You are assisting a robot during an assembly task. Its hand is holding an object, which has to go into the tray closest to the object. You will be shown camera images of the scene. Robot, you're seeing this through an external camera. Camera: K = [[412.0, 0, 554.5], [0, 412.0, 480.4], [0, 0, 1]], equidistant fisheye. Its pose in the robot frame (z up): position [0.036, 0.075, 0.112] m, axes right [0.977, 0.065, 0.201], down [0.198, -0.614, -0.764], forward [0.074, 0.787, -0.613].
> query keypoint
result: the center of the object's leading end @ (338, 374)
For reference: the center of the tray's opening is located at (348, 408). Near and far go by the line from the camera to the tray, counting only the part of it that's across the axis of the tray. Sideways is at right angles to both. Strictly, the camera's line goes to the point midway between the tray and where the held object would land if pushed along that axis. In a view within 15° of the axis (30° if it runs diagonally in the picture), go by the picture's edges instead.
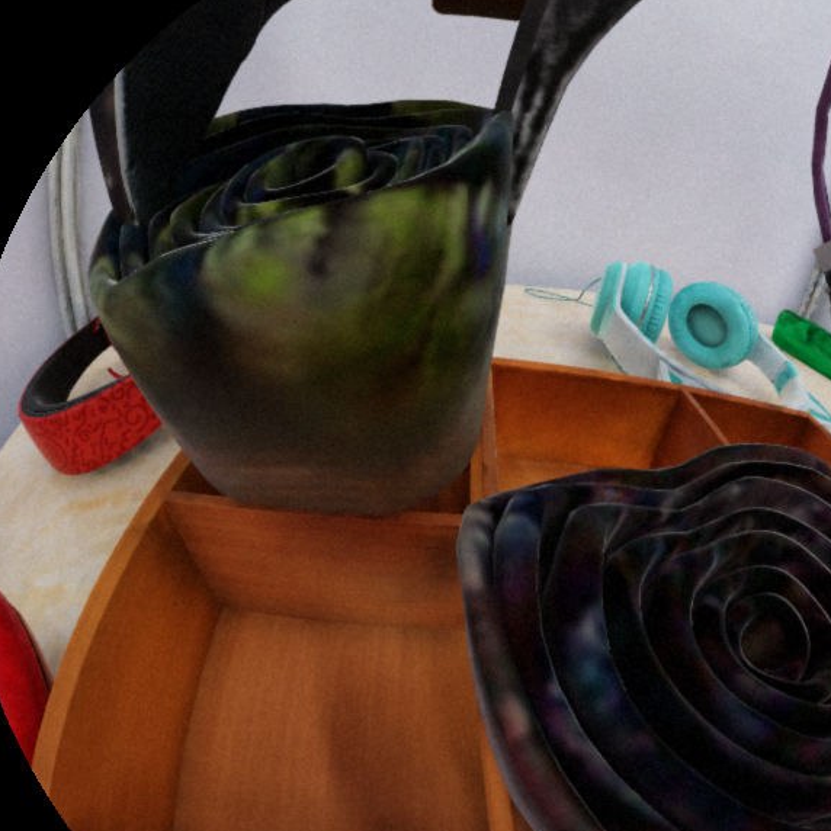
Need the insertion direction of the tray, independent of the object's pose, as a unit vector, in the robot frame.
[0.00, 0.00, -1.00]
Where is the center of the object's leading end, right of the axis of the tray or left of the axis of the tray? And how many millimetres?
Left, 2.2 mm
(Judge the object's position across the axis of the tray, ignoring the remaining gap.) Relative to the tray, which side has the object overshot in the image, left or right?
Left
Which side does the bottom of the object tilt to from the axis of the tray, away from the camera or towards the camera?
Away
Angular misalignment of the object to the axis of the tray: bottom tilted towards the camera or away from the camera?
Away
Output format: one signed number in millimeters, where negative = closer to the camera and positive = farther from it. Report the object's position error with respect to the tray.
-5.5
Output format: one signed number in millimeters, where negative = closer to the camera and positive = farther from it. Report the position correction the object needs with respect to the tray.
5.5
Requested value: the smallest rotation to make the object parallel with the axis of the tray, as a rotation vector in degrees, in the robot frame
[-20, -4, 0]
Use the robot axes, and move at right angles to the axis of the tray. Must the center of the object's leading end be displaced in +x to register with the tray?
No
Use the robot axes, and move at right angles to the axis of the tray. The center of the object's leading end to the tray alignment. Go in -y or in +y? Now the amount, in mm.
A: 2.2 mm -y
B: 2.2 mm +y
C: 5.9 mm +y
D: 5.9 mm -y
C
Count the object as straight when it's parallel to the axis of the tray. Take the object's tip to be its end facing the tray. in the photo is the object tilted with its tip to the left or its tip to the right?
right
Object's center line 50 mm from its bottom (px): (308, 196)
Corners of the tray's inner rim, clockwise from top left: (282, 352), (483, 362), (485, 515), (168, 492)
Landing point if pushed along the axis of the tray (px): (342, 419)
